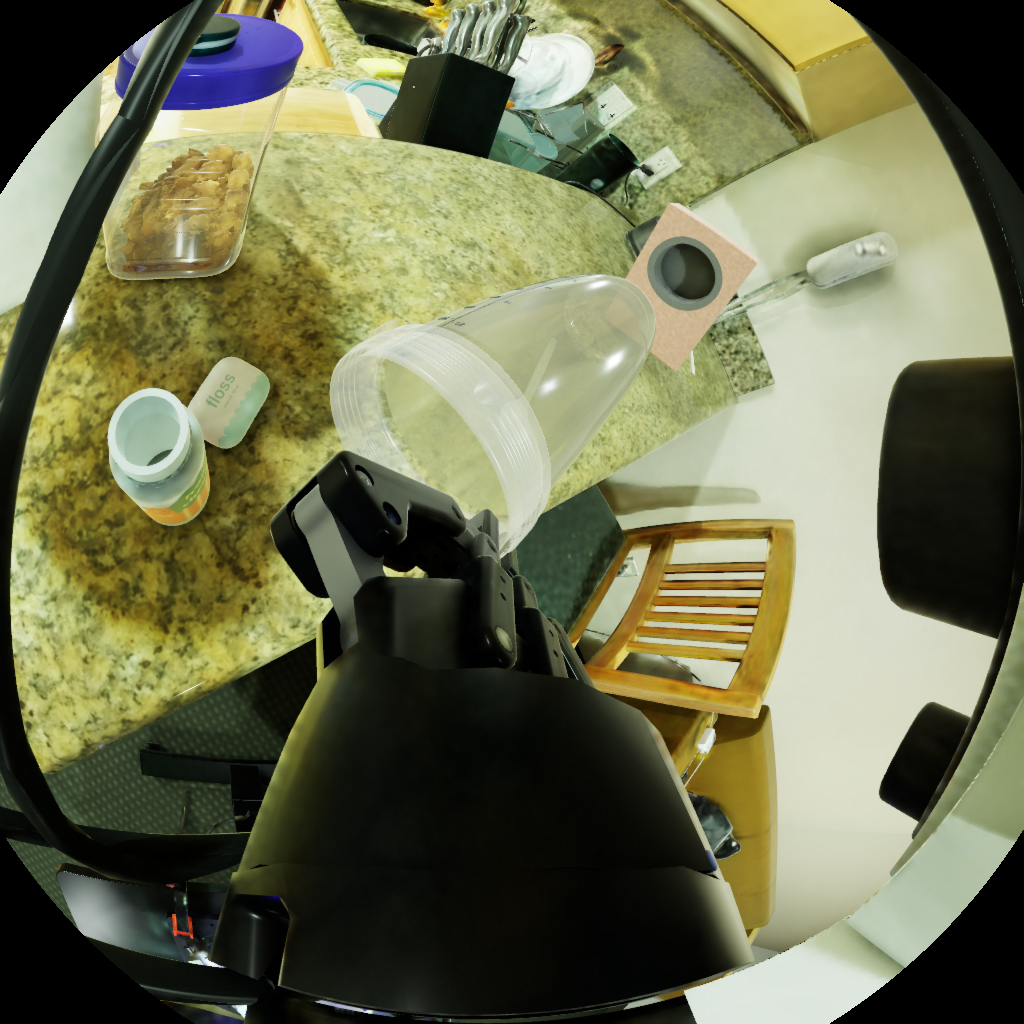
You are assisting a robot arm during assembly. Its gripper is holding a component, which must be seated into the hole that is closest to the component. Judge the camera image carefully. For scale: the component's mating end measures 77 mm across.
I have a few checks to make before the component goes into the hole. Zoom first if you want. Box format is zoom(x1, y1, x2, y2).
zoom(330, 110, 900, 680)
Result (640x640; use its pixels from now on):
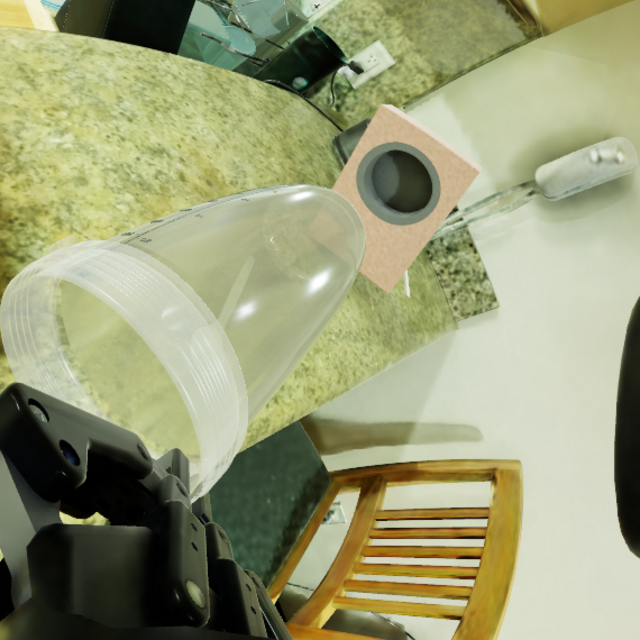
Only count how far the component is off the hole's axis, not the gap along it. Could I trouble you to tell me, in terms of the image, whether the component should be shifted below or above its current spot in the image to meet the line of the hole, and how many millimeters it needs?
Below, 6 mm
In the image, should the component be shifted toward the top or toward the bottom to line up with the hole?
Toward the bottom
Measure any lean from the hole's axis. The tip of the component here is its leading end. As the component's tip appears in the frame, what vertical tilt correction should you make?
Tip tilted down
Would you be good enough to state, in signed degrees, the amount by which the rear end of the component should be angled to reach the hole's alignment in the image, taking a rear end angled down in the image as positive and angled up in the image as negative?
-2°
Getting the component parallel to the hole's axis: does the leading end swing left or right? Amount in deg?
left, 1°
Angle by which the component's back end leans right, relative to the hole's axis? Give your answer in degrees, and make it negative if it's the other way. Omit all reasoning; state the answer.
-1
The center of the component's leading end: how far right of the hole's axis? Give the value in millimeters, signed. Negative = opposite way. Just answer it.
9
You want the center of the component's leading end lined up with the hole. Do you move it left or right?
left
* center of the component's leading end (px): (317, 234)
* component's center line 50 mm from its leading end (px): (280, 259)
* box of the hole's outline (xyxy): [363, 150, 432, 217]
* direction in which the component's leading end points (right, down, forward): [0.58, -0.61, 0.54]
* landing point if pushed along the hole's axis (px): (405, 181)
